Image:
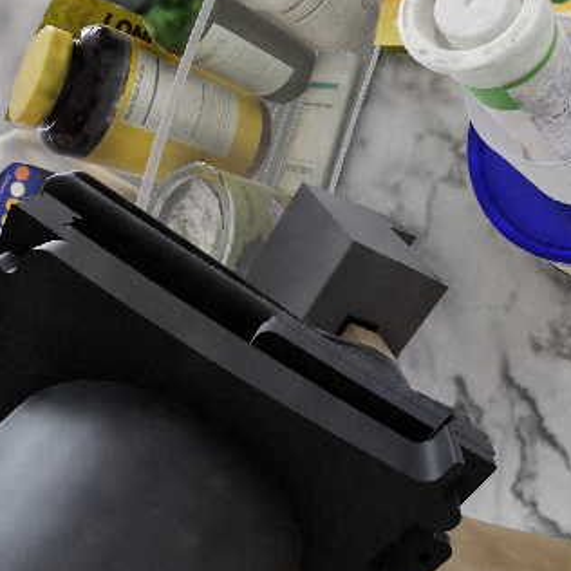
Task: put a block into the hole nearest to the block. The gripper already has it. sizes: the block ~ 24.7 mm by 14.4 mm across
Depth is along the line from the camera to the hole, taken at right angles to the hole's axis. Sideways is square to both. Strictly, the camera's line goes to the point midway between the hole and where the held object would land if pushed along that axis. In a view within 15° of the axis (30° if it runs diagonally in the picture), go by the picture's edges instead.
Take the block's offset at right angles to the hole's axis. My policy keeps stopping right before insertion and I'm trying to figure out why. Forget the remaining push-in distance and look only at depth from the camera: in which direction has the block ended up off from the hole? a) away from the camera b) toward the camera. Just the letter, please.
a

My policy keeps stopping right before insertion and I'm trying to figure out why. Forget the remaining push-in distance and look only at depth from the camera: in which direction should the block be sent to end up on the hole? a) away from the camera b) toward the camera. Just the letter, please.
b

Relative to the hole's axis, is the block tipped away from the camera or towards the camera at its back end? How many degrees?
towards, 3°

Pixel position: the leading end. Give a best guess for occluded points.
[346, 352]

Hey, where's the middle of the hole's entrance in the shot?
[345, 347]

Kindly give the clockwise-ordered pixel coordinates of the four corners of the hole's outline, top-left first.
[348, 314], [379, 326], [342, 376], [310, 368]

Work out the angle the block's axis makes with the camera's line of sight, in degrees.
43°

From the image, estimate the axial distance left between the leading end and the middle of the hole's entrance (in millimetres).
1.5 mm

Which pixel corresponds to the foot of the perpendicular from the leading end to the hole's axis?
[346, 349]

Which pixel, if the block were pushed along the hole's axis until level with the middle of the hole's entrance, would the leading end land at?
[345, 350]
